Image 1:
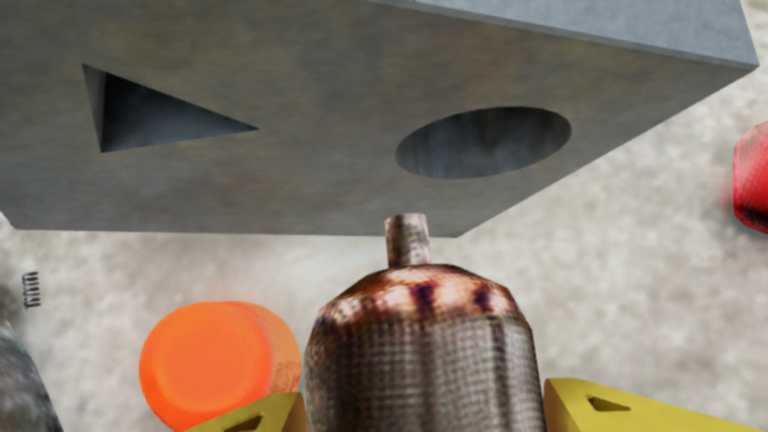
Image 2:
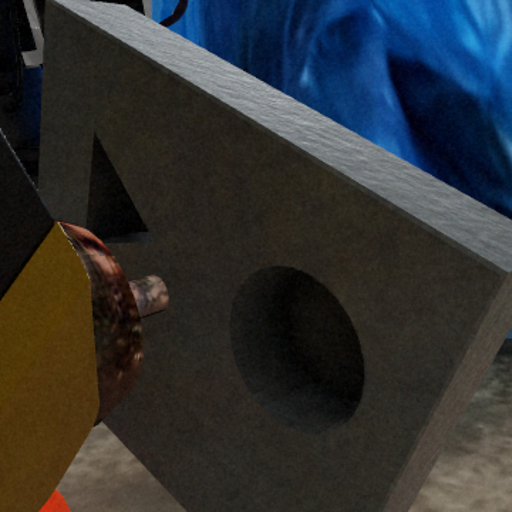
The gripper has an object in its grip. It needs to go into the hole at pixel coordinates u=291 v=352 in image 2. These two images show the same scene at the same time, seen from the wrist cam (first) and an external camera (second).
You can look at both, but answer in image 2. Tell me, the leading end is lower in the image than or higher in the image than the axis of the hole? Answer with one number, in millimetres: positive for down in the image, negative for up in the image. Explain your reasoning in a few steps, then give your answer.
Leading end at [156, 293], hole at [291, 352]
Gap along the axis ≈ 16.8 mm
Pushed straight in, it lands at [226, 272]
Its miss has a component of 97.7 px up in the image
Scale that way ≈ 5.15 px/mm
Offset = 97.7 / 5.15 = 19.0 mm
=> -19.0
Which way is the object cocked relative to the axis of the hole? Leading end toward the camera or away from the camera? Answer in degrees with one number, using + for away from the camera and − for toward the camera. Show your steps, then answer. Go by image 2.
Leading end at [156, 293]
10 mm back along its center line: [106, 308]
If it were straight, that would be at [106, 308]
The difference has a component of 0.4 px away from the camera
At about 3.1 px/mm, that's 0.4 / 3.1 = 0.1 mm
Its rear end leans asin(0.1 / 10) = 1° that way, so its leading end points toward the camera
=> -1
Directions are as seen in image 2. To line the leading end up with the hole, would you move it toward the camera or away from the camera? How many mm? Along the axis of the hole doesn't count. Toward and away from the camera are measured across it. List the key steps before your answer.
Image 2: leading end at [156, 293], hole at [291, 352]
Image 1: leading end at [405, 219], hole at [481, 148]
Let g be the gap along the axis, d the offset away from image 2's camera, and s the offset downward in image 2
s ≈ -19.0 mm
In image 2 it looks 17.1 mm out along the axis: 0.73 g + 0.67 d + 0.08 s = 17.1
In image 1 it looks -13.7 mm across the axis (right is positive): -0.97 d + 0.25 s = -13.7
Solving: g = 17.0 mm, d = 9.2 mm
=> Toward, 9.2 mm
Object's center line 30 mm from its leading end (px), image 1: [421, 412]
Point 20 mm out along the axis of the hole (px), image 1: [495, 247]
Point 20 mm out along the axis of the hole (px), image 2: [210, 390]
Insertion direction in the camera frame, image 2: [0.62, -0.27, 0.74]
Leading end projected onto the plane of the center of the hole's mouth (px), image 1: [396, 125]
